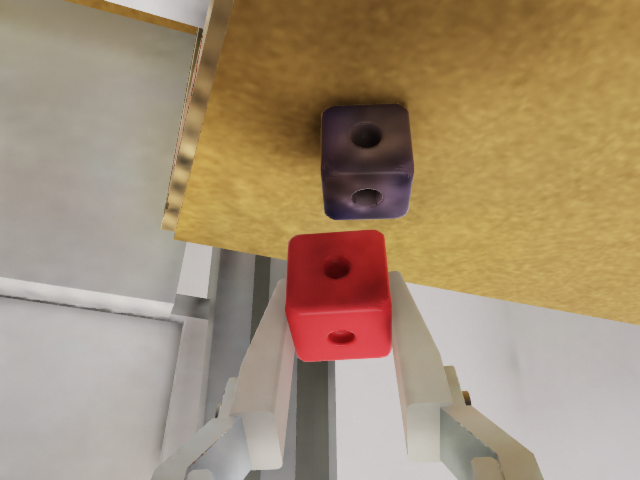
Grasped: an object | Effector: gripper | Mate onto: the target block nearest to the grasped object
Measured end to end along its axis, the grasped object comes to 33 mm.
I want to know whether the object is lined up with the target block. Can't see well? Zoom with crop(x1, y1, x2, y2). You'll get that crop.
crop(210, 130, 460, 380)
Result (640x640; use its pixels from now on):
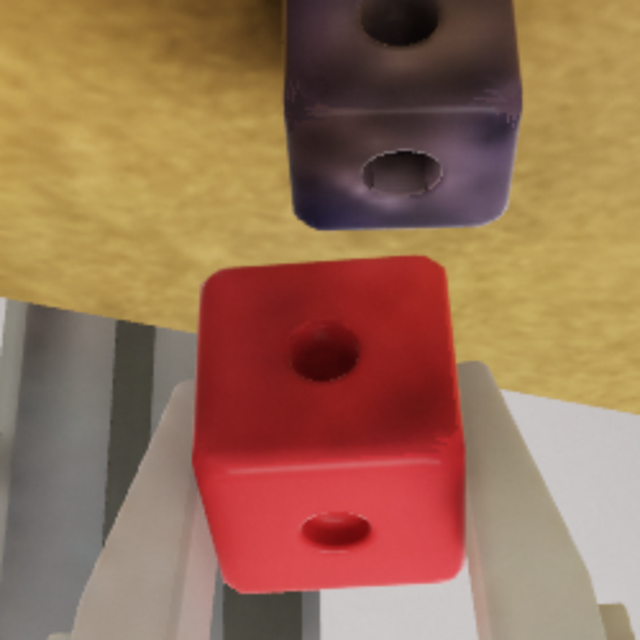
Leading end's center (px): (329, 329)
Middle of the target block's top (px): (402, 176)
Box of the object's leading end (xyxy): [200, 245, 445, 403]
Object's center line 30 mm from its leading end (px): (335, 511)
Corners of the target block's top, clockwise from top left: (287, 113), (522, 105), (504, 231), (298, 237)
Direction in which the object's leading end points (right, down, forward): [0.00, -0.76, 0.65]
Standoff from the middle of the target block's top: 24.9 mm
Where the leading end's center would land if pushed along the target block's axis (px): (327, 184)
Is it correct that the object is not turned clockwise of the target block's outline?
Yes
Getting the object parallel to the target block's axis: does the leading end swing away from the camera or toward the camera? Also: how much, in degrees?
Toward, 10°
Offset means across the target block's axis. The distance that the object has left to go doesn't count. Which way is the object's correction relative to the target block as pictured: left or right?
Right
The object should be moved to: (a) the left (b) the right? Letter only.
b
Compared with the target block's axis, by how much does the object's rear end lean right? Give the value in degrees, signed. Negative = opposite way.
+1
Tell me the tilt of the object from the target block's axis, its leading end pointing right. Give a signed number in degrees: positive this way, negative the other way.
-1
